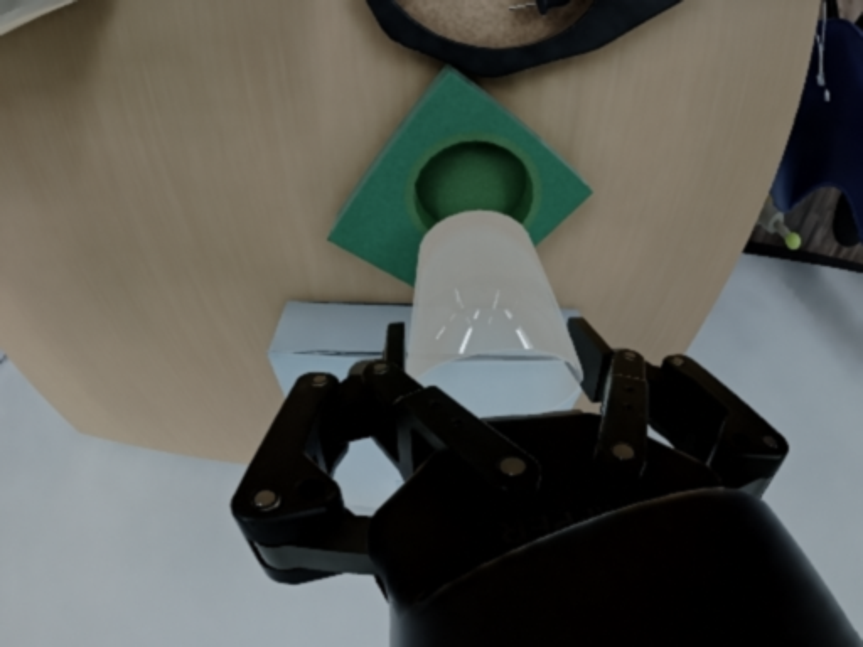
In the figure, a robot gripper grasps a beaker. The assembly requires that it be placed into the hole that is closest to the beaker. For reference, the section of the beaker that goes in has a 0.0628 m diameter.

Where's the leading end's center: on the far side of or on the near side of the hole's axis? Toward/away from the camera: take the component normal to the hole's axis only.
far side

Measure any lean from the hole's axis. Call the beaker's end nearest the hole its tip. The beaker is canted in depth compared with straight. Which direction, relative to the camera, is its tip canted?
Toward the camera

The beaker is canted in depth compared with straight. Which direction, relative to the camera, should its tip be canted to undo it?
Away from the camera

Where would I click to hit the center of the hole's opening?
(474, 197)

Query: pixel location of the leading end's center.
(475, 254)

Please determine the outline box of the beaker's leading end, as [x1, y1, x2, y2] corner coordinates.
[418, 209, 531, 291]

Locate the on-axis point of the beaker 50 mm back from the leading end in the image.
(486, 334)

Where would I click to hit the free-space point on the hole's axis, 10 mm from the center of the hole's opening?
(476, 205)

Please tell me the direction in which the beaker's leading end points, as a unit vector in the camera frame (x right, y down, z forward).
[-0.03, -0.82, 0.58]

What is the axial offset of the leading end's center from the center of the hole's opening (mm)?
25 mm

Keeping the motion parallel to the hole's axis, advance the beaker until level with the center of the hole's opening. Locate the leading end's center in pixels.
(471, 230)
